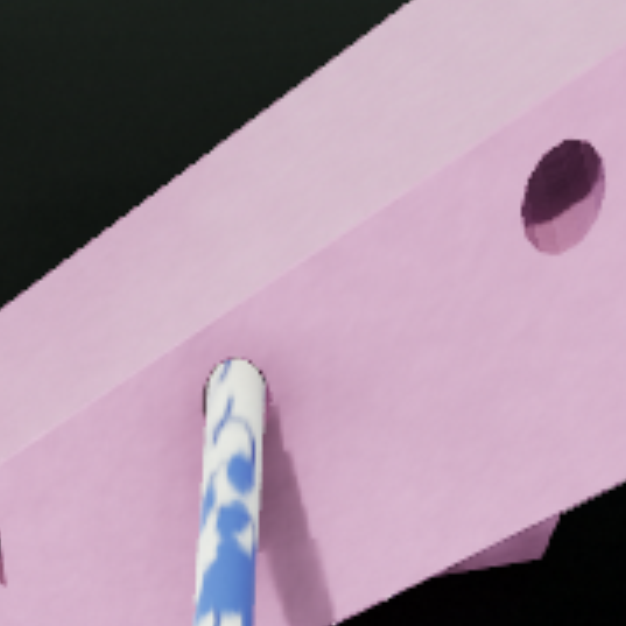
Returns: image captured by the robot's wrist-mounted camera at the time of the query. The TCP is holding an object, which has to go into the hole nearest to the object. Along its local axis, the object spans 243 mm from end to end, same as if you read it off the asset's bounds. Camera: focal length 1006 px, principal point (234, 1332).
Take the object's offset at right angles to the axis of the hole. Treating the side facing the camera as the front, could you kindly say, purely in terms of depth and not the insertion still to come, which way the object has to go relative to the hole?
Toward the back

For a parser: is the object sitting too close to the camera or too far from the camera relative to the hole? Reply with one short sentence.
It is too close to the camera.

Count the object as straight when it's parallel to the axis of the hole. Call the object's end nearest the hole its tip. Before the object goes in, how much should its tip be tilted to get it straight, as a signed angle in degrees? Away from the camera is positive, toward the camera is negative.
+13°

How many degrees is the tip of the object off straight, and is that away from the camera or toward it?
13°, toward the camera

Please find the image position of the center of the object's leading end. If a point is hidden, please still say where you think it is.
(236, 386)

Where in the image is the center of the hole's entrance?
(236, 402)

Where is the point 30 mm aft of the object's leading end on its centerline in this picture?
(226, 583)

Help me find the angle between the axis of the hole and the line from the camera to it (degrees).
23 deg

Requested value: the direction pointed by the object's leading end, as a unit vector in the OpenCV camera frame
[0.04, -0.98, 0.21]

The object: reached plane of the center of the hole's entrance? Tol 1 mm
yes

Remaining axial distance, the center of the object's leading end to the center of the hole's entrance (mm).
0.7 mm

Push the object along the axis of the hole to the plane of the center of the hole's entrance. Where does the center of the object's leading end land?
(237, 383)

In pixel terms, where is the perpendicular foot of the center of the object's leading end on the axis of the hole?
(236, 405)
